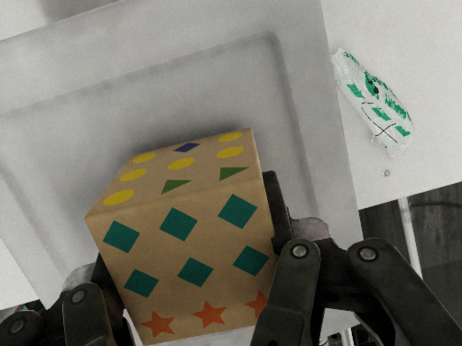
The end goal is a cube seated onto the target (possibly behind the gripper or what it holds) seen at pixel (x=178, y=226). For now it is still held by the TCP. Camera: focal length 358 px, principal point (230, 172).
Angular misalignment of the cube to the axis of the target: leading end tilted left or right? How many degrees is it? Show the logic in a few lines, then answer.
Leading end at (206, 195)
50 mm back along its center line: (197, 258)
If it were straight, that would be at (198, 258)
The difference has a component of 0.9 px left
At about 2.81 px/mm, that's 0.9 / 2.81 = 0.3 mm
Its back end leans asin(0.3 / 50) = 0° that way
Answer: 0 deg

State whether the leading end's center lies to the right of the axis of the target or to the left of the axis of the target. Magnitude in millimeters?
10.8 mm right

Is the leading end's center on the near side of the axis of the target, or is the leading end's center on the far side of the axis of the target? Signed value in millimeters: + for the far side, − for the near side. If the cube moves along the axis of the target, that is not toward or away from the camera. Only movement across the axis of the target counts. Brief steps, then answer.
Leading end at (206, 195), target at (178, 226)
Gap along the axis ≈ 2.8 mm
Pushed straight on, it lands at (206, 193)
Its miss has a component of 38.0 px to the near side
Scale that way ≈ 1.75 px/mm
Offset = 38.0 / 1.75 = 21.7 mm
Answer: -21.7

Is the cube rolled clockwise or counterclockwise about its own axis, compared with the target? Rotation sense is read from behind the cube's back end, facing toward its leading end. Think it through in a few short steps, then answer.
Across its leading end, its midline runs from (149, 208) to (264, 182)
Matched to the target, that would run from (150, 210) to (263, 180)
So it's rolled about 2° clockwise
Answer: Clockwise

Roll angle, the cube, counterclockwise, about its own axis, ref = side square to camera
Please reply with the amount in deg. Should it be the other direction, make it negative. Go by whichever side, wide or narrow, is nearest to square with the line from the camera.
23

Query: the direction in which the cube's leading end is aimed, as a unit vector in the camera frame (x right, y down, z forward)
[0.00, -0.39, 0.92]

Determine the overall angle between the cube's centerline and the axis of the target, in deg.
0
